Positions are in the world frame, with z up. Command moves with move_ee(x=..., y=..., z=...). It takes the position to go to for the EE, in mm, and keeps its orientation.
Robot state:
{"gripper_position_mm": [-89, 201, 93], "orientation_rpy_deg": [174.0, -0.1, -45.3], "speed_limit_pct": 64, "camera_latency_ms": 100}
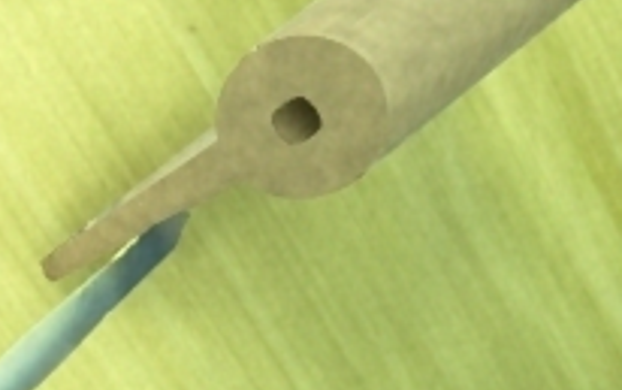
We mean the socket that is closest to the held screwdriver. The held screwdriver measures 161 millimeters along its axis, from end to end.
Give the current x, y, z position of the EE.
[-89, 201, 93]
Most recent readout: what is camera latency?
100 ms
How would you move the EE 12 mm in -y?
move_ee(x=-89, y=189, z=93)
